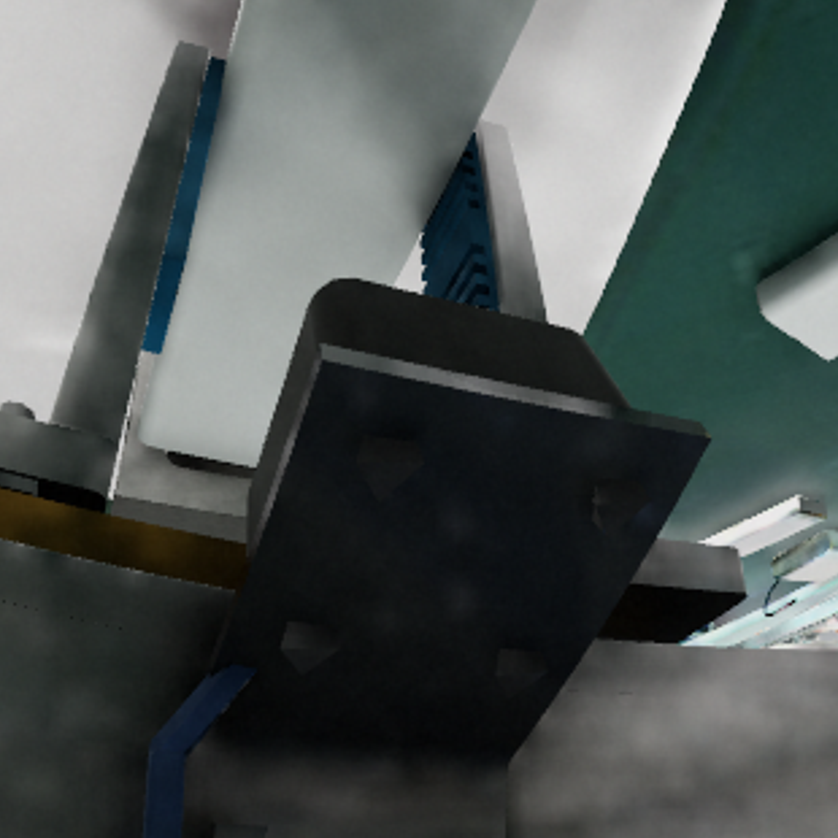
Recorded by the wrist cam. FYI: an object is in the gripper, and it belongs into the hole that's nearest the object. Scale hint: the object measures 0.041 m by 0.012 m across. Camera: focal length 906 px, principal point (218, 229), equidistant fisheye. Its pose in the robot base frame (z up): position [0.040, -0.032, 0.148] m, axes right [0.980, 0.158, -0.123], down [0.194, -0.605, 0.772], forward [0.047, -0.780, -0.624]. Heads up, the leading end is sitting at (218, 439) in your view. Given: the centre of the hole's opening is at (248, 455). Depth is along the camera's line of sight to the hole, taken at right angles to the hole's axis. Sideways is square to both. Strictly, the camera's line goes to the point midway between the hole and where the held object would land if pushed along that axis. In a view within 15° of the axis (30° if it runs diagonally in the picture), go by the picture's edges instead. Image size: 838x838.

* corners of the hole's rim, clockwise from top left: (170, 418), (329, 445), (326, 490), (163, 464)
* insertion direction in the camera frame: [-0.16, 0.61, 0.78]
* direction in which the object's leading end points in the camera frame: [-0.19, 0.66, 0.72]
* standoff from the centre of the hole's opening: 3.4 mm
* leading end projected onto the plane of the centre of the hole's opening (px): (216, 444)
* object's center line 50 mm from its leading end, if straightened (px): (256, 339)
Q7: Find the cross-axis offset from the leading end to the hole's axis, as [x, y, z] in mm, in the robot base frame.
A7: [8.6, 0.0, 1.3]
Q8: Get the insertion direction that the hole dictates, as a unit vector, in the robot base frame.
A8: [0.00, -1.00, 0.00]
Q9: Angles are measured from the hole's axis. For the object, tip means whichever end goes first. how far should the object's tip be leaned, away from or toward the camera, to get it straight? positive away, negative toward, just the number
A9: +5°
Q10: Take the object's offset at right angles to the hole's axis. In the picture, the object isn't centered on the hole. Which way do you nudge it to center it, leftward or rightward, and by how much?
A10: Rightward, 8.7 mm
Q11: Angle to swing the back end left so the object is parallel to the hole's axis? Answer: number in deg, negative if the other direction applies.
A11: 0
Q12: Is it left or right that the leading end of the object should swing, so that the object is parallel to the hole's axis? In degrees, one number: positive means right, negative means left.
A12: 0
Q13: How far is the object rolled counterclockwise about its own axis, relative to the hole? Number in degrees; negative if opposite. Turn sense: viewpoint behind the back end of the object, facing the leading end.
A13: -1
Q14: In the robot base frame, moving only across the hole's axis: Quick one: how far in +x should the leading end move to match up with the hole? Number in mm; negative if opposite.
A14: 8.6
